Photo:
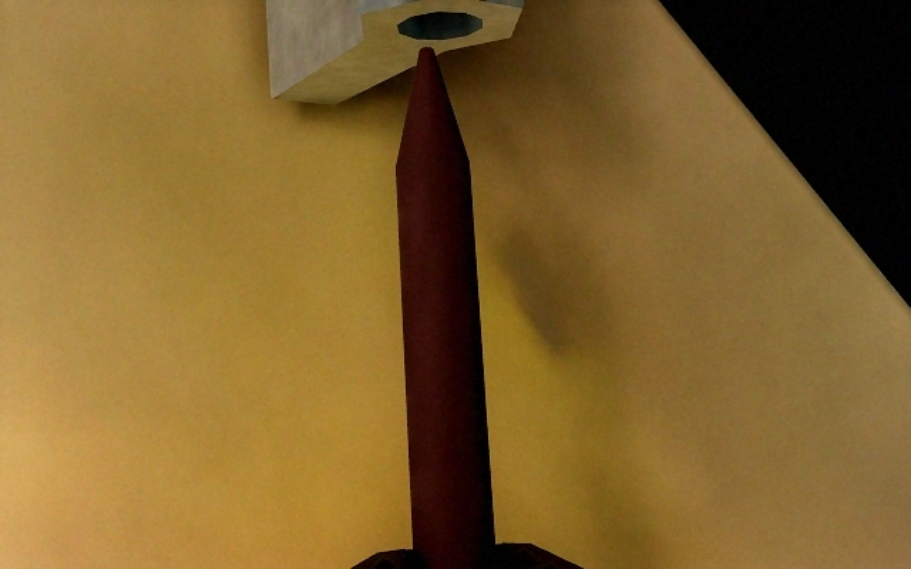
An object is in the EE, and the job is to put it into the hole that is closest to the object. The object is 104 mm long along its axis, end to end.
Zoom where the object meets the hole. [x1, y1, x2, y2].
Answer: [200, 0, 560, 360]
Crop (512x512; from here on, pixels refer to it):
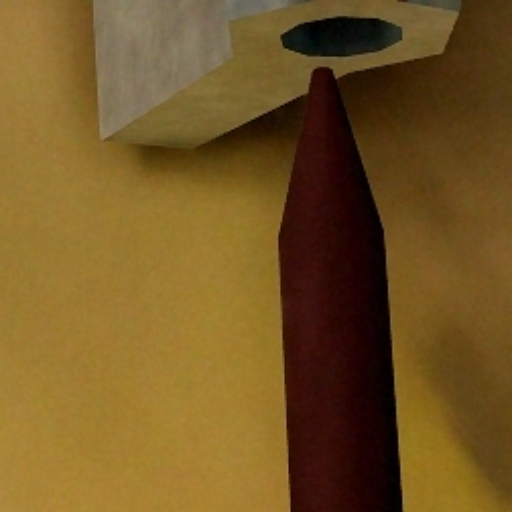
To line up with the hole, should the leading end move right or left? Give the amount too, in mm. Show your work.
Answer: Leading end at (322, 72), hole at (341, 37)
Gap along the axis ≈ 4.7 mm
Pushed straight in, it lands at (319, 23)
Its miss has a component of 21.3 px left
Scale that way ≈ 10.43 px/mm
Offset = 21.3 / 10.43 = 2.0 mm
Answer: right, 2.0 mm
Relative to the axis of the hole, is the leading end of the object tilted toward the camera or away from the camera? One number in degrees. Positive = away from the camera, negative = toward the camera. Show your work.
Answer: If it were straight, the object would be seen about 73° from end-on
It's seen about 61° from end-on
Its tail end leans 73 - 61 = 12° toward the camera, so its leading end points away from the camera
Answer: +12
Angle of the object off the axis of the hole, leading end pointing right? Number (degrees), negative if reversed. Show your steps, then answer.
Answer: Leading end at (322, 72)
30 mm back along its center line: (339, 378)
If it were straight, that would be at (341, 389)
The difference has a component of 0.6 px left
At about 11.03 px/mm, that's 0.6 / 11.03 = 0.1 mm
Its tail end leans asin(0.1 / 30) = 0° that way
Answer: 0
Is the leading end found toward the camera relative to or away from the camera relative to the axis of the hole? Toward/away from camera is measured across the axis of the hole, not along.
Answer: toward
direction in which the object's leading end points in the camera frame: [-0.06, -0.97, 0.25]
